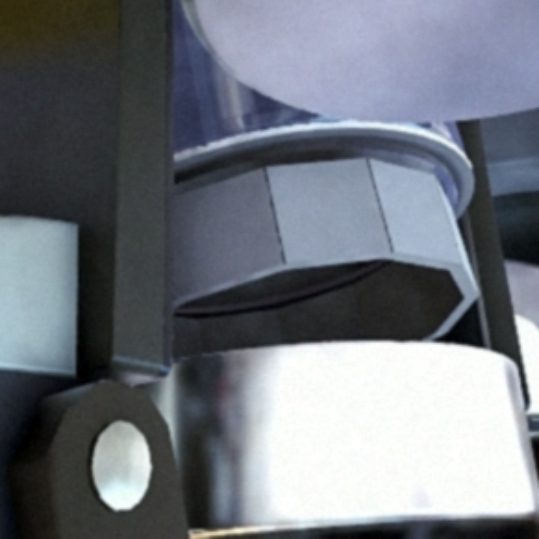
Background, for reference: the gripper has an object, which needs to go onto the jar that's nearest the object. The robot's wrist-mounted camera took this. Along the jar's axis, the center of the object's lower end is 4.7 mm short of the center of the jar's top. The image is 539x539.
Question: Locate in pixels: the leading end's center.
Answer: (284, 394)

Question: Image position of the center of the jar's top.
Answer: (290, 337)

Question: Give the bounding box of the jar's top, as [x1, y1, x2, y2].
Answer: [95, 254, 478, 407]

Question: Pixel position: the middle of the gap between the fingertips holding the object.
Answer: (253, 24)

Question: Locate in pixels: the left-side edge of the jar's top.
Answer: (96, 383)

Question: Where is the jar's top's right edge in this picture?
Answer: (479, 292)

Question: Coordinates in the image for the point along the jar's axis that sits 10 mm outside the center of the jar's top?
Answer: (313, 450)

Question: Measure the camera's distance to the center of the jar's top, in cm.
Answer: 12.3 cm

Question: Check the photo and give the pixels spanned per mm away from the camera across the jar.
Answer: 3.4

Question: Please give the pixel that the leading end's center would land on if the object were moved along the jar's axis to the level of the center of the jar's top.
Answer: (273, 342)

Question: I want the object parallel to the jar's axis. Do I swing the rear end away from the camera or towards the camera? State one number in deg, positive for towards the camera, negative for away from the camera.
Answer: 6

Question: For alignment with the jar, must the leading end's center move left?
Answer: no

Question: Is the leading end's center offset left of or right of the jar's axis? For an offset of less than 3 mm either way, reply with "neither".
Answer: neither

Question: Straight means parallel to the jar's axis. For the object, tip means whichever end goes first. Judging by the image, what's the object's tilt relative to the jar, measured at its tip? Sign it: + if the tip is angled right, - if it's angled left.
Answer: 7°

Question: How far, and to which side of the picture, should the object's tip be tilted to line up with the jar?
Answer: 7° to the left

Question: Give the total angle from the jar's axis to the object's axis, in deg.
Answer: 9
